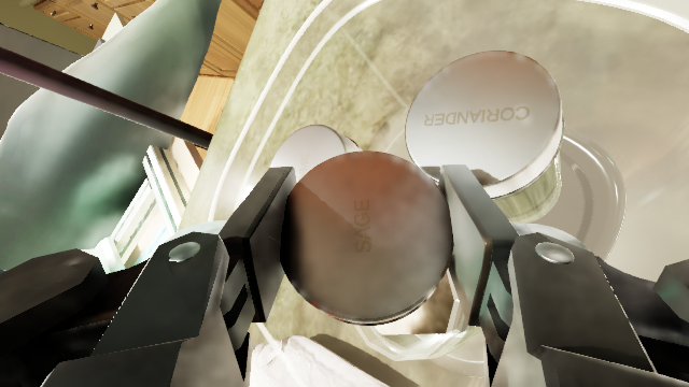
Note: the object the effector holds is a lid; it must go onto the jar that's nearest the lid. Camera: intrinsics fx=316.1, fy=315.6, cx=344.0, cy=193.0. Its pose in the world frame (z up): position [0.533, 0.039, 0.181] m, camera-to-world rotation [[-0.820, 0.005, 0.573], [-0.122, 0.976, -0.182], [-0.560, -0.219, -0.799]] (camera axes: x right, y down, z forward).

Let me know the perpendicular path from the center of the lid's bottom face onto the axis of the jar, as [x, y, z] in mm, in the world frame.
[-3.6, 14.4, 0.0]

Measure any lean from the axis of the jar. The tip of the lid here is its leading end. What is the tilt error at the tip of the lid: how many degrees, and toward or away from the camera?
26° away from the camera

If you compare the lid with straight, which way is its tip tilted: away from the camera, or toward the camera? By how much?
Away from the camera, 26 degrees

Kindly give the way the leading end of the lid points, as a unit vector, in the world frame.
[0.42, 0.21, -0.88]

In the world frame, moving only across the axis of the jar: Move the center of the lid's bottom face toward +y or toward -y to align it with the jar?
+y

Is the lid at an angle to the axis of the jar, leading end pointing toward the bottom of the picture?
Yes

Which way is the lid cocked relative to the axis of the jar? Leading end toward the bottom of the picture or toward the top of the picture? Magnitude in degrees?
10 degrees down

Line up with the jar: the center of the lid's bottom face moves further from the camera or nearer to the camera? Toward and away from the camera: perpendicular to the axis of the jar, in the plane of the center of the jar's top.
Nearer

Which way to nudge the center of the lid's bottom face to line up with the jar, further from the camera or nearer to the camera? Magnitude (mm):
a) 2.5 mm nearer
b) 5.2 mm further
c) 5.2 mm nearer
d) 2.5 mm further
a

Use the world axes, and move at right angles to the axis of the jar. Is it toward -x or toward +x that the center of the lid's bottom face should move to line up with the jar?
-x
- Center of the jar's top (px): (396, 293)
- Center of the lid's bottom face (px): (365, 241)
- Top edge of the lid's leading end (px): (370, 171)
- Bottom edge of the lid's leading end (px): (361, 325)
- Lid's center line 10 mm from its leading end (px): (363, 230)
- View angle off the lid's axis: 15 degrees
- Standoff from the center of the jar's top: 15.5 mm
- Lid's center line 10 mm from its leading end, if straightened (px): (346, 237)
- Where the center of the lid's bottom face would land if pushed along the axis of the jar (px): (390, 245)
